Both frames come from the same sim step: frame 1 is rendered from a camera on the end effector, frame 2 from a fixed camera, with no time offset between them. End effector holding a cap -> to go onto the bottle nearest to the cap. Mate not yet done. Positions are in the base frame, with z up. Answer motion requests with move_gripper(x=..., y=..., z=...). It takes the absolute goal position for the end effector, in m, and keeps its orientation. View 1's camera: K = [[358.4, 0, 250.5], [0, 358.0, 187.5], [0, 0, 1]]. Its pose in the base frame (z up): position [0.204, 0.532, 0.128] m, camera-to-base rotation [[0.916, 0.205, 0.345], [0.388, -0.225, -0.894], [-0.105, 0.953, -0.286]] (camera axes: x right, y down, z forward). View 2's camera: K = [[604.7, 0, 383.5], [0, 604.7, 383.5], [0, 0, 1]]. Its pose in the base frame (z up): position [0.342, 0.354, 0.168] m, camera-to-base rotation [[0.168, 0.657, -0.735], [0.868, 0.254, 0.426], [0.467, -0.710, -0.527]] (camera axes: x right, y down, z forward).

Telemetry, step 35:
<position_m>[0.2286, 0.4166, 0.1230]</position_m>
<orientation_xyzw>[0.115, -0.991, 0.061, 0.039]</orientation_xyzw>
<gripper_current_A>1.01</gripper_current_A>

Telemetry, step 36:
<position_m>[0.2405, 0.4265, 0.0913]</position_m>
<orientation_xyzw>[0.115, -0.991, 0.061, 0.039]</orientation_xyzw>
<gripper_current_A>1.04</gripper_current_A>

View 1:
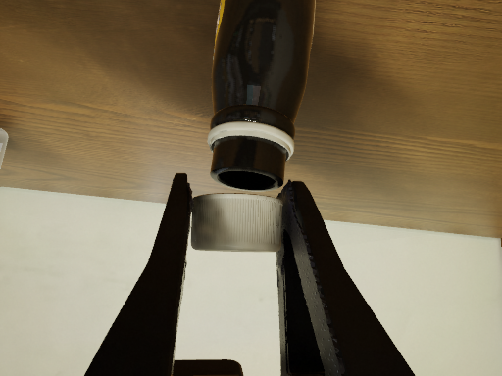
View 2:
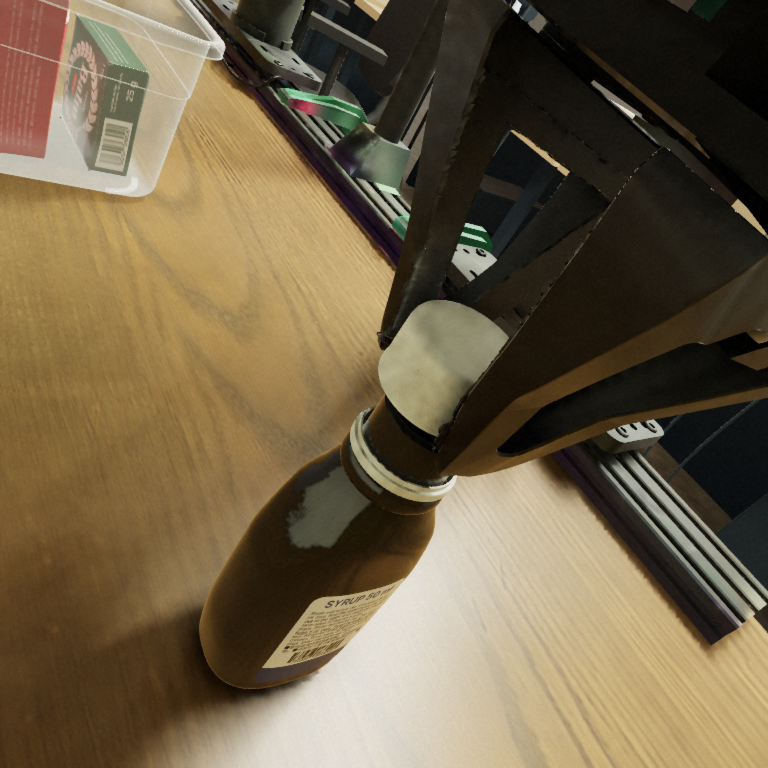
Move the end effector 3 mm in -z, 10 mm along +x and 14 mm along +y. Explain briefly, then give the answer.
Now at [0.2405, 0.4265, 0.0913]
Move by [0.0100, 0.0140, -0.0030]
x: 0.2405 + 0.0100 = 0.2505
y: 0.4265 + 0.0140 = 0.4405
z: 0.0913 - 0.0030 = 0.0883
Final answer: move_gripper(x=0.2505, y=0.4405, z=0.0883)
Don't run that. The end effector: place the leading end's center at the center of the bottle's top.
move_gripper(x=0.2420, y=0.4289, z=0.0849)
